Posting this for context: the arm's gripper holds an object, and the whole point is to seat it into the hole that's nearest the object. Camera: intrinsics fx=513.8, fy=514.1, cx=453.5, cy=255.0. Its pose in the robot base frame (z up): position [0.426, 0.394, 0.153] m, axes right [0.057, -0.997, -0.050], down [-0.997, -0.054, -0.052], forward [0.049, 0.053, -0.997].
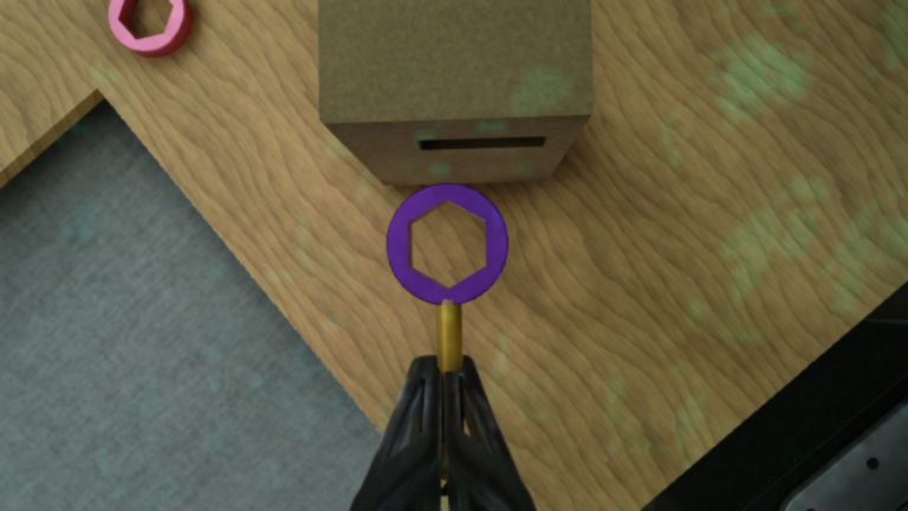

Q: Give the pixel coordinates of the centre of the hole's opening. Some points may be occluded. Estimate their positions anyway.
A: [481, 143]
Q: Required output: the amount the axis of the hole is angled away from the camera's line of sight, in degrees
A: 74.8°
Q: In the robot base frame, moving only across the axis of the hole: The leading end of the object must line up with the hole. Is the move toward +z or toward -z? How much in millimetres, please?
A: -z, 5 mm
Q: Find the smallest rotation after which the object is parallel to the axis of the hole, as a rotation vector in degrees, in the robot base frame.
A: [0, 2, 0]
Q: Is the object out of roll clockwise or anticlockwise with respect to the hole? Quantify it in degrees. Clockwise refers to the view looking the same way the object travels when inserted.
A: Anticlockwise, 3.0°
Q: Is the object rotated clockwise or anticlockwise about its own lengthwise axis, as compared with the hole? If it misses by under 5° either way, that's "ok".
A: ok
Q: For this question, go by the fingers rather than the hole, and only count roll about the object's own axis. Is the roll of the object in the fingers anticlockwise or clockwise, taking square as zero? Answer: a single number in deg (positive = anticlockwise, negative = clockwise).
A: 6.0
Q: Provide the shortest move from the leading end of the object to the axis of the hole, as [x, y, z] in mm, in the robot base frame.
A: [0.5, -6.5, -5.3]
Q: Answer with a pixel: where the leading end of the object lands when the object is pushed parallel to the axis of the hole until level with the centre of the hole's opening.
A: [446, 136]
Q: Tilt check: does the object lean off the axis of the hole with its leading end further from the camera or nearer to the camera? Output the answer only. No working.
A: Nearer
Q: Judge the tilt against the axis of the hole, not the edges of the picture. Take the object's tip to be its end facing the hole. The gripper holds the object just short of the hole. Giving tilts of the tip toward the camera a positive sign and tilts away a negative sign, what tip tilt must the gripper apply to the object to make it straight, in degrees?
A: -1.6°
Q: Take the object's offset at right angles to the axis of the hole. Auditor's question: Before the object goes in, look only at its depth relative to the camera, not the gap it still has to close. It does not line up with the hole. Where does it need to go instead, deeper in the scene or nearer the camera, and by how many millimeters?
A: Deeper in the scene, 5 mm
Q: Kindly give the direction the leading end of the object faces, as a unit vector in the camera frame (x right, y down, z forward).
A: [-0.01, -1.00, 0.02]
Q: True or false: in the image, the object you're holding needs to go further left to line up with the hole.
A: False
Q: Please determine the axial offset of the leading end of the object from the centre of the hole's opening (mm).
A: 9 mm
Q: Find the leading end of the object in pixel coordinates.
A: [447, 184]
